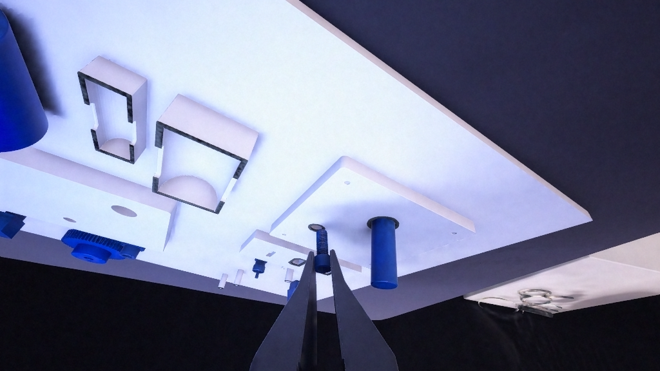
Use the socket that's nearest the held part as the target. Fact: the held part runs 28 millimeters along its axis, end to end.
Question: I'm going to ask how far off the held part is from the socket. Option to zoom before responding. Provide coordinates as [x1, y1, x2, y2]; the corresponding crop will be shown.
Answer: [270, 180, 370, 280]
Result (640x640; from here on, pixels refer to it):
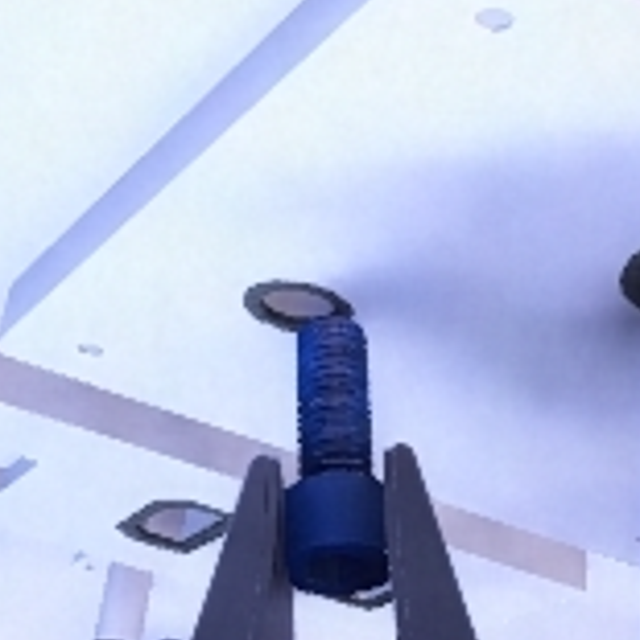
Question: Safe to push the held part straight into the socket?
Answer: Not yet. Tilt the held part's tail end 8.3° to the left and 7.2° away from the viewer, pivoting on its leading end. Shift the held part 0.43 cm to the left and 0.51 cm away from the viewer. Then guide it straight in.
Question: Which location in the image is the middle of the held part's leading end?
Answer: (331, 336)
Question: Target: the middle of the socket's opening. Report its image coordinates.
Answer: (297, 307)
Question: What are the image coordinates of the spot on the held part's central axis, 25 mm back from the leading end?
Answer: (338, 543)
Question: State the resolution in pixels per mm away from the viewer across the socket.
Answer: 3.8
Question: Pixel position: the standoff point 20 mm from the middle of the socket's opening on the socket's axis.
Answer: (272, 469)
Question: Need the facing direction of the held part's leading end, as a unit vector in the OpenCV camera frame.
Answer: [-0.05, -0.73, 0.68]
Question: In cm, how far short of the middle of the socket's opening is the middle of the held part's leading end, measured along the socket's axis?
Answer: 0.55 cm
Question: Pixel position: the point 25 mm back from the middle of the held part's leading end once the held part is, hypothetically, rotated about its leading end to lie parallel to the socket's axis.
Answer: (301, 552)
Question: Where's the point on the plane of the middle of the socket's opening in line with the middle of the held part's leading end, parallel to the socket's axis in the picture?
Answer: (337, 293)
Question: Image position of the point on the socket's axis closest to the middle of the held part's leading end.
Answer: (291, 350)
